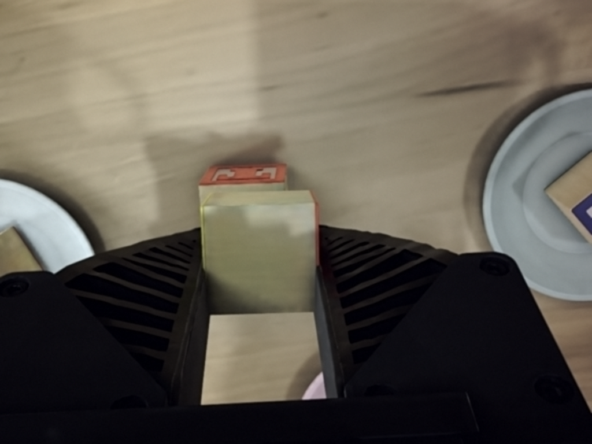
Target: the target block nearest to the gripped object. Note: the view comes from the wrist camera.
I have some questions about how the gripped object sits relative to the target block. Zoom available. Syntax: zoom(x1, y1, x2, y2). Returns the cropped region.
zoom(120, 130, 360, 370)
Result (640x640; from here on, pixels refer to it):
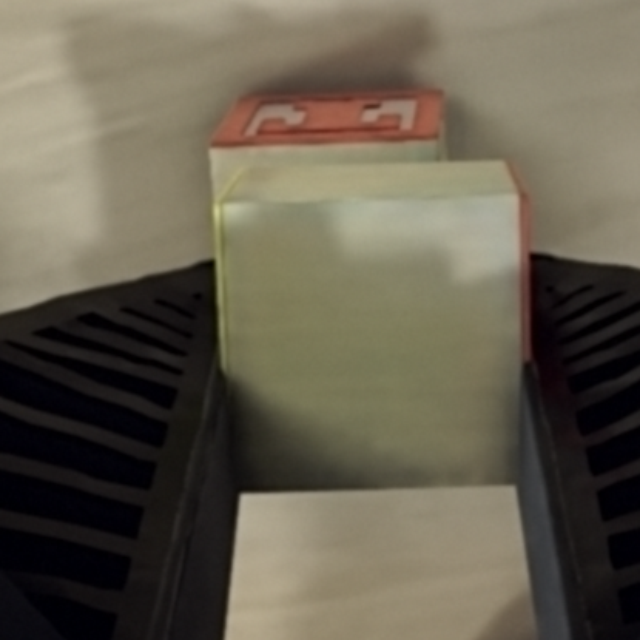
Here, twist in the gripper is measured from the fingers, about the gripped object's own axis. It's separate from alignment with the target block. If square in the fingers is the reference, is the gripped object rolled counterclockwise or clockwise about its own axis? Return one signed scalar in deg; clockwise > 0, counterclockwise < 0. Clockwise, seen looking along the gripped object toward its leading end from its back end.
1
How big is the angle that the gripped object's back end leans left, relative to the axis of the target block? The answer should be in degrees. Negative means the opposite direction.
-1
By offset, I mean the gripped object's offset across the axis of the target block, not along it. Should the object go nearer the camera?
No
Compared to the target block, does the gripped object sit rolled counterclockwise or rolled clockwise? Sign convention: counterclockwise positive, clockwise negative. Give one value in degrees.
-1
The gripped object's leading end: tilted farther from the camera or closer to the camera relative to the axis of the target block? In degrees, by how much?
Farther, 7°
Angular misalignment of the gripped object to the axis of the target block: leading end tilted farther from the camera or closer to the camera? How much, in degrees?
Farther, 7°
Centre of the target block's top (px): (330, 252)
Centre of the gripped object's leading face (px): (380, 291)
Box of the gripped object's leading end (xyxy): [240, 160, 516, 421]
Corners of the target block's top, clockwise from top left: (207, 141), (439, 132), (449, 360), (225, 368)
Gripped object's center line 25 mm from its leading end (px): (376, 338)
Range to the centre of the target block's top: 23.7 cm
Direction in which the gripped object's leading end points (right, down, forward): [-0.03, -0.16, 0.99]
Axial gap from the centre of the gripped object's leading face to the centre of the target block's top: 29.3 mm
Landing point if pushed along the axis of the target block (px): (393, 222)
